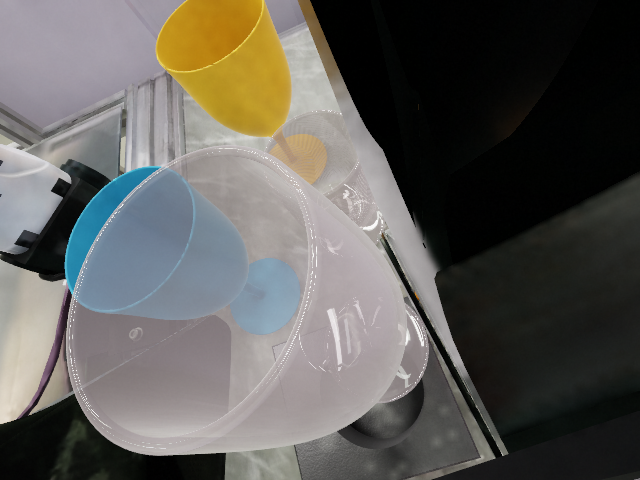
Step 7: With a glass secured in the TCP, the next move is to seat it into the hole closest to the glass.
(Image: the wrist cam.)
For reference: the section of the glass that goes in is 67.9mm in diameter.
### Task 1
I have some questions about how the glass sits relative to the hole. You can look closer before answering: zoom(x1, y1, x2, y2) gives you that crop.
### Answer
zoom(100, 130, 450, 480)
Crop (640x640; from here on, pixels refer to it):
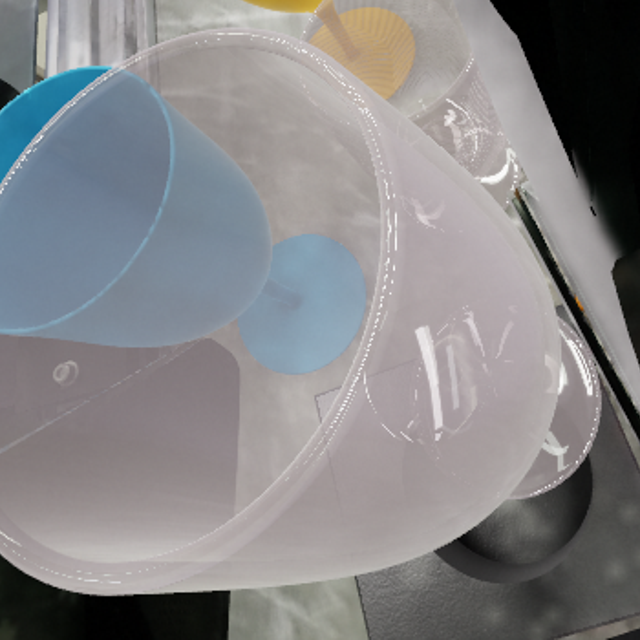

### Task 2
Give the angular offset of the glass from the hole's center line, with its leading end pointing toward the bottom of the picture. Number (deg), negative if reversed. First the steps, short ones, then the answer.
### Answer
Leading end at (501, 393)
50 mm back along its center line: (461, 378)
If it were straight, that would be at (476, 382)
The difference has a component of 3.8 px toward the top of the picture
At about 3.68 px/mm, that's 3.8 / 3.68 = 1.0 mm
Its tail end leans asin(1.0 / 50) = 1° that way, so its leading end points toward the bottom of the picture
=> +1

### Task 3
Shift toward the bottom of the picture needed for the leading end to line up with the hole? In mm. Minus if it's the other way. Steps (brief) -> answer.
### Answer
Leading end at (501, 393), hole at (493, 473)
Gap along the axis ≈ 15.8 mm
Pushed straight in, it lands at (506, 395)
Its miss has a component of 77.7 px toward the top of the picture
Scale that way ≈ 2.88 px/mm
Offset = 77.7 / 2.88 = 27.0 mm
=> +27.0

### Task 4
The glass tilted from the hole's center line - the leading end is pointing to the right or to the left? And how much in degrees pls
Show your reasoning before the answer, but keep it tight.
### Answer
Leading end at (501, 393)
50 mm back along its center line: (461, 378)
If it were straight, that would be at (476, 382)
The difference has a component of 14.8 px to the left
At about 3.49 px/mm, that's 14.8 / 3.49 = 4.2 mm
Its tail end leans asin(4.2 / 50) = 5° that way, so its leading end points to the right
=> Right, 5°

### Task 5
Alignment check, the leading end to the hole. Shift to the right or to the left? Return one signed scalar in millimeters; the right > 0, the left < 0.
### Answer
-6.6
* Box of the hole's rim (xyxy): [402, 374, 592, 583]
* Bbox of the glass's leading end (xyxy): [412, 298, 601, 498]
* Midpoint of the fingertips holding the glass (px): (338, 250)
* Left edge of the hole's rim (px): (402, 471)
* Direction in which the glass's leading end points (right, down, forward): [0.37, 0.36, 0.86]
